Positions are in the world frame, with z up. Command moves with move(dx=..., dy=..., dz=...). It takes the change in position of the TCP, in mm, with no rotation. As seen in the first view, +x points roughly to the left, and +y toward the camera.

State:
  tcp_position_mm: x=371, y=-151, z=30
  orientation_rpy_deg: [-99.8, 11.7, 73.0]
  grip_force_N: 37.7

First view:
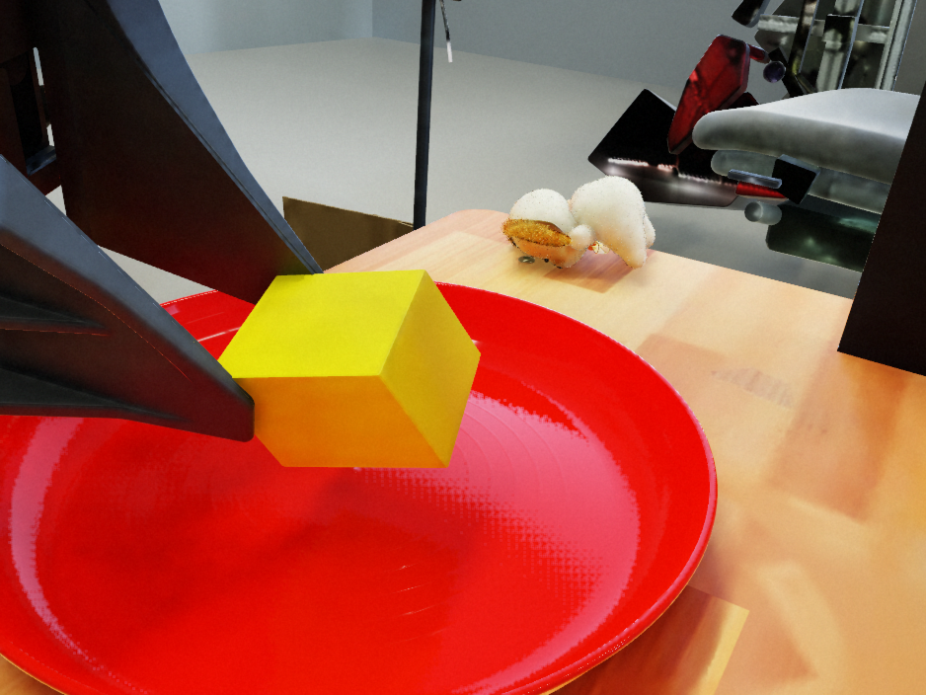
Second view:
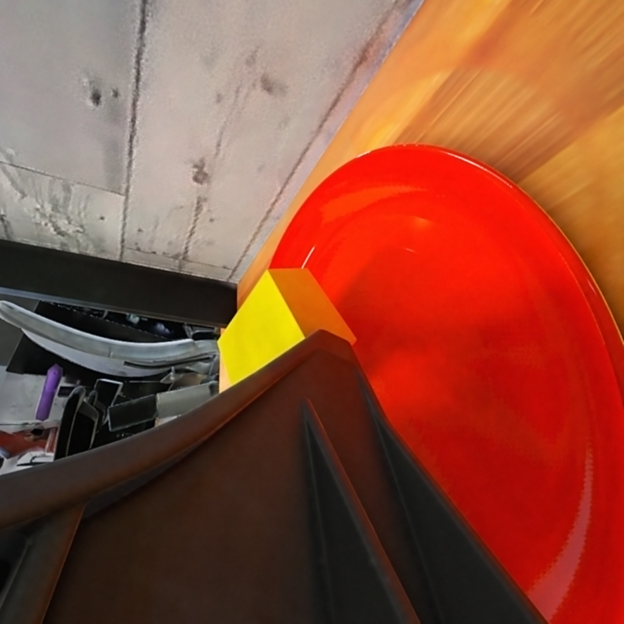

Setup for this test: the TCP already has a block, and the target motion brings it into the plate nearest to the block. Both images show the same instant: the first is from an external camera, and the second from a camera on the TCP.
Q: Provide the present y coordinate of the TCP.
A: -151 mm
